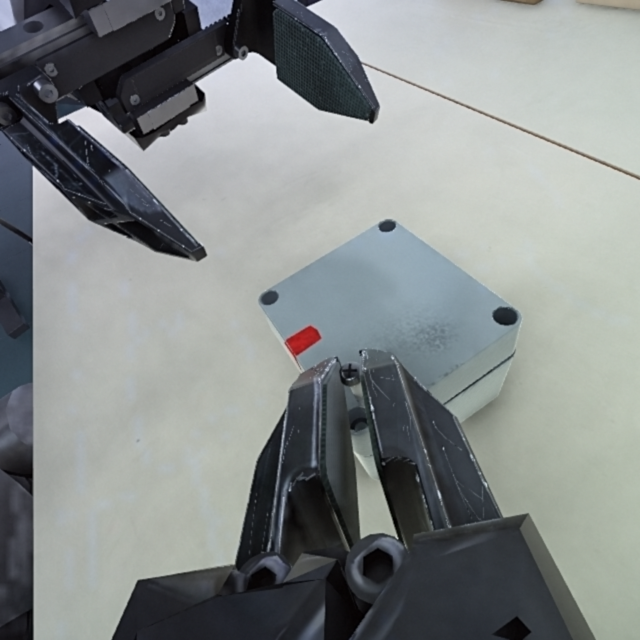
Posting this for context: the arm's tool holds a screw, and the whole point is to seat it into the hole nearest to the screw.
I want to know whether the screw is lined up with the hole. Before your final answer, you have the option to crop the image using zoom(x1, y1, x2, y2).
zoom(320, 340, 440, 460)
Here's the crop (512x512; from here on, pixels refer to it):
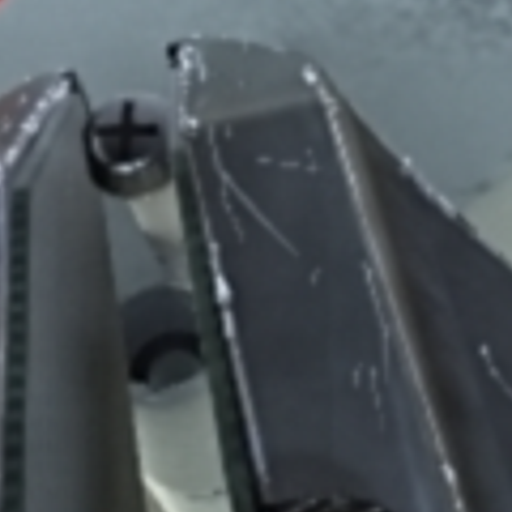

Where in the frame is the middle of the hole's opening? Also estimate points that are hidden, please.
[160, 334]

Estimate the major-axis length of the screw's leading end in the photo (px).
57

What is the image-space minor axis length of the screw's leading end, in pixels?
52

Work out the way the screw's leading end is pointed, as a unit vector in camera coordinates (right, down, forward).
[0.27, 0.54, 0.79]

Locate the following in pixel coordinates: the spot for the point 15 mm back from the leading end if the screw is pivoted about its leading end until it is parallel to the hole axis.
[165, 178]

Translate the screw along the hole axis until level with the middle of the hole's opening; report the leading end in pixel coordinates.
[197, 281]

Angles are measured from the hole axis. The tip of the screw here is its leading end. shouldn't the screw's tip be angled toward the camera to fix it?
yes

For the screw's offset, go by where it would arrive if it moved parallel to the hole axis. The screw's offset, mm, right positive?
4.0 mm

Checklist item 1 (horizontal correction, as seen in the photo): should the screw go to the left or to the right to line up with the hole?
Left

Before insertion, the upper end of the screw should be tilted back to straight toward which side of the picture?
Right

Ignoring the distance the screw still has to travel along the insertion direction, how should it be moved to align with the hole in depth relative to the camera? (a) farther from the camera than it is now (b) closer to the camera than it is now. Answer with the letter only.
b
